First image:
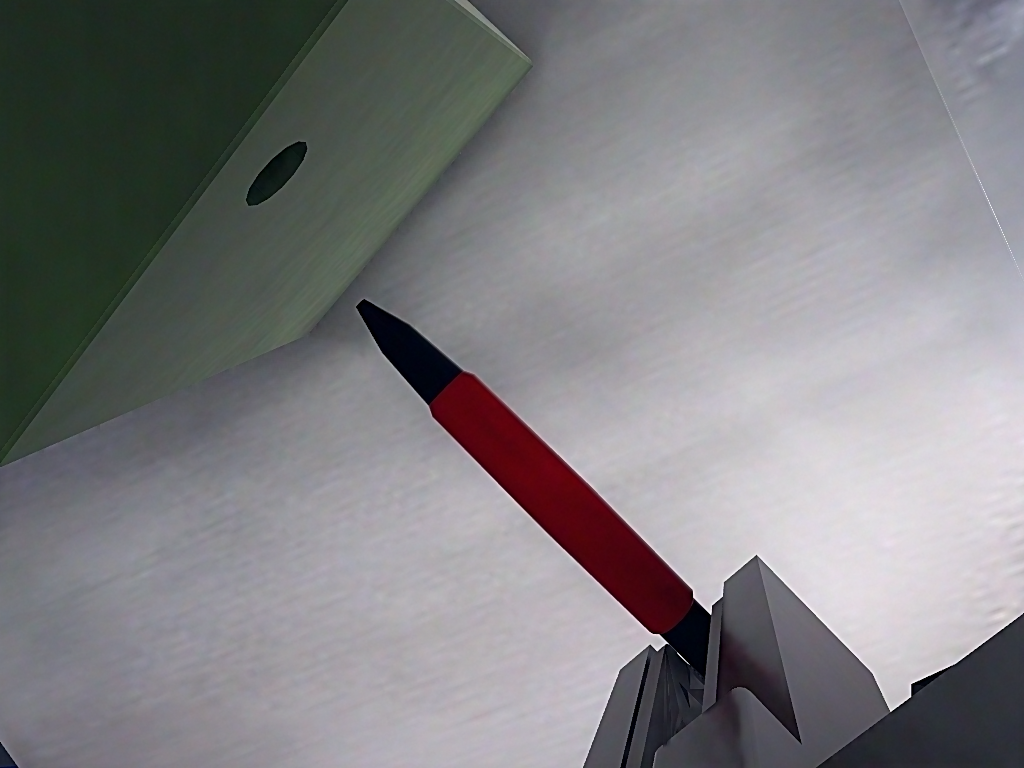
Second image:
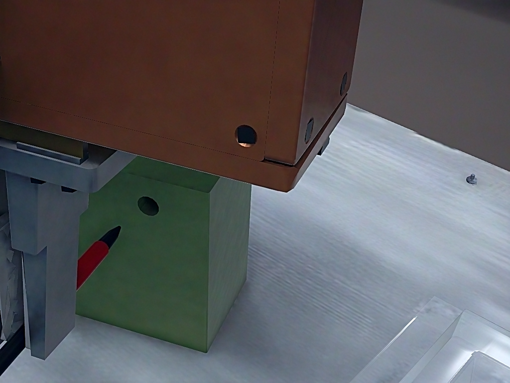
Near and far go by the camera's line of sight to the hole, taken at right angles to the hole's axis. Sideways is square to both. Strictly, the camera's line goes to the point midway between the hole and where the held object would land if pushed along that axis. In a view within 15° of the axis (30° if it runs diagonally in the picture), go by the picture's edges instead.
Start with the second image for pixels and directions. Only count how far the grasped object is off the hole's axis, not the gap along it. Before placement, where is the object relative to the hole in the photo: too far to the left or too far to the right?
It's too far to the left.

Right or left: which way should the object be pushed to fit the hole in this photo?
It should be pushed to the right.

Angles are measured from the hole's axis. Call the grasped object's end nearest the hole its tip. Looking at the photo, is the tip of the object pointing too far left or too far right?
It's pointing too far right.

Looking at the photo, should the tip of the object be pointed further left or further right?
It should be pointed further left.
